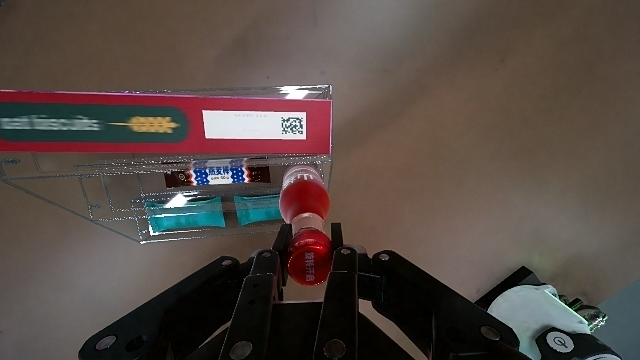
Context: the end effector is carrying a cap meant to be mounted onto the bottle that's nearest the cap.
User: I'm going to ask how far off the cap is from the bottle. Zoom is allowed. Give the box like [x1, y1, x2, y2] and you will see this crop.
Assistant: [250, 180, 350, 280]
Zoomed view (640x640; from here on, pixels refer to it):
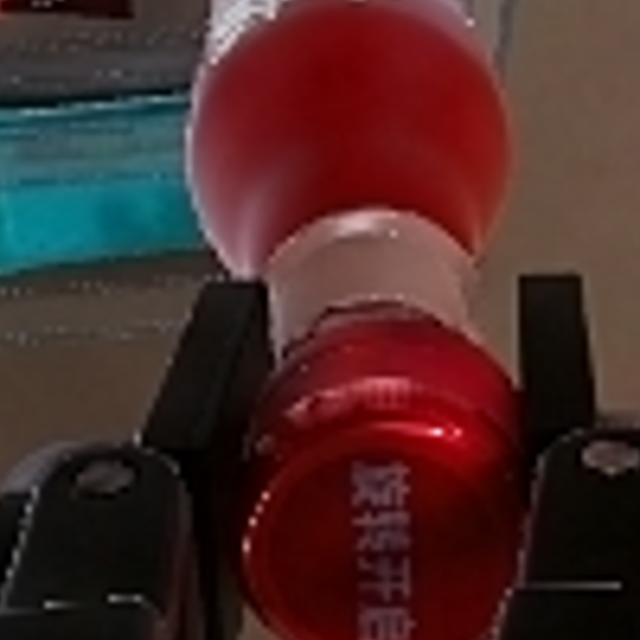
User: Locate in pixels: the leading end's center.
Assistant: (391, 444)
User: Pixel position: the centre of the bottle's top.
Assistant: (377, 391)
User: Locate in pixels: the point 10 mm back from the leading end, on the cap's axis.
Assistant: (387, 497)
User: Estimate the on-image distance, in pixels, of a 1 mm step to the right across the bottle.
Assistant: 9.0
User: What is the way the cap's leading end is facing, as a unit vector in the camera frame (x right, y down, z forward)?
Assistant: [0.00, -0.21, 0.98]
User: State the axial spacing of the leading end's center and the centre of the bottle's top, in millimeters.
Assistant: 17.8
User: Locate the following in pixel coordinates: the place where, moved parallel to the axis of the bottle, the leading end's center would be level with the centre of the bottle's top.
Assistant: (381, 357)
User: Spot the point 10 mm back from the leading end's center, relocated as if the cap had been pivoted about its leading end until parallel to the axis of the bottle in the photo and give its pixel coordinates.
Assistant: (397, 501)
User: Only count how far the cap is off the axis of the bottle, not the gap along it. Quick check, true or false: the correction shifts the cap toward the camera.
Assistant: False
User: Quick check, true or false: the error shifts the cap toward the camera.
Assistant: True
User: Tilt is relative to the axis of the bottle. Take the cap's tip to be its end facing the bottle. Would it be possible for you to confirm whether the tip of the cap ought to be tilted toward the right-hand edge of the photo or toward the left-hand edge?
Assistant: It ought to be tilted toward the left-hand edge.
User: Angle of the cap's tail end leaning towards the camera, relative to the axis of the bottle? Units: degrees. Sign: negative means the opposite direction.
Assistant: 3.0
